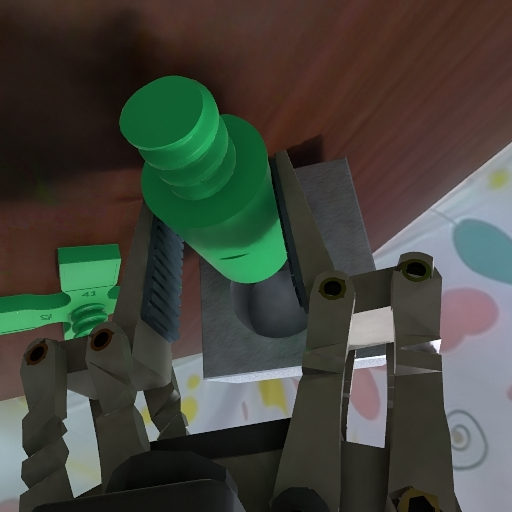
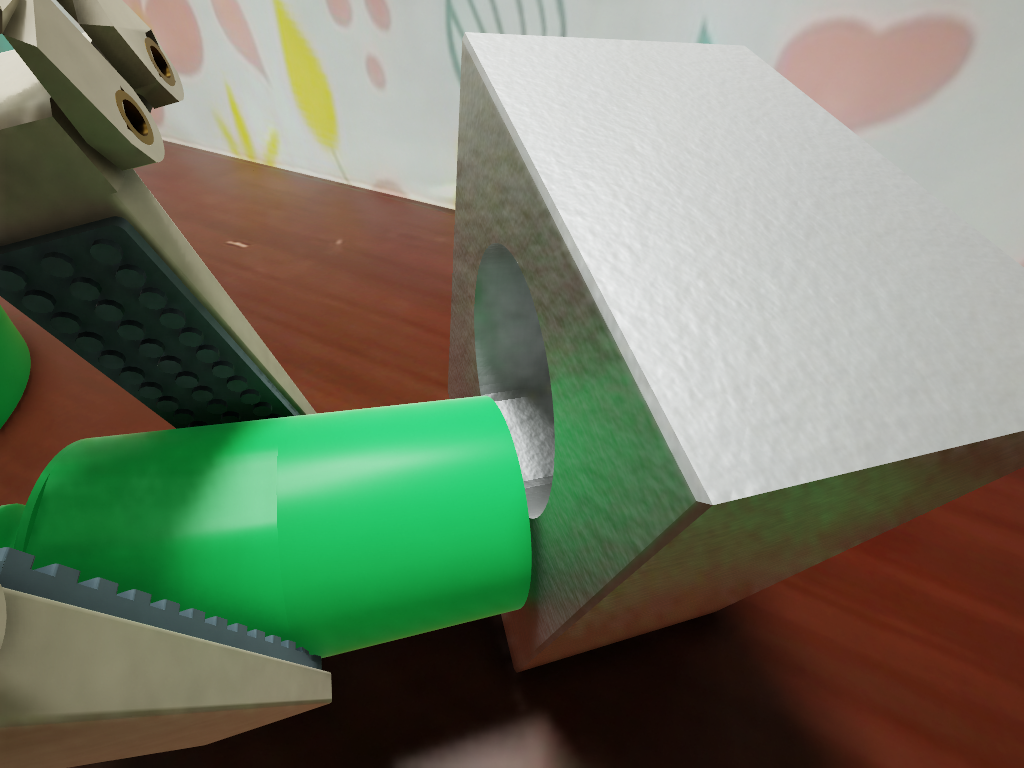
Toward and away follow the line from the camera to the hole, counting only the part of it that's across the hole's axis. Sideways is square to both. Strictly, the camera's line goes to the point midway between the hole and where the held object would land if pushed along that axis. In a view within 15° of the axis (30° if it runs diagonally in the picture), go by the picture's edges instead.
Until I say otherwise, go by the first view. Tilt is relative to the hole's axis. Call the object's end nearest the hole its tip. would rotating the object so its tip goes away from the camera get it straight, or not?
no
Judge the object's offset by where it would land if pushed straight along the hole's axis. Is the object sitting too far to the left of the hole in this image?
Yes
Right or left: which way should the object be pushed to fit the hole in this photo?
It should be pushed to the right.
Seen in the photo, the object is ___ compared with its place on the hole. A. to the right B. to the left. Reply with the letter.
B
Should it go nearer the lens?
Yes
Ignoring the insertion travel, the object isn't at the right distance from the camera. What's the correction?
Bring it closer to the camera.
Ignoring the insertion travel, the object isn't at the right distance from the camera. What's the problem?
It's too far from the camera.
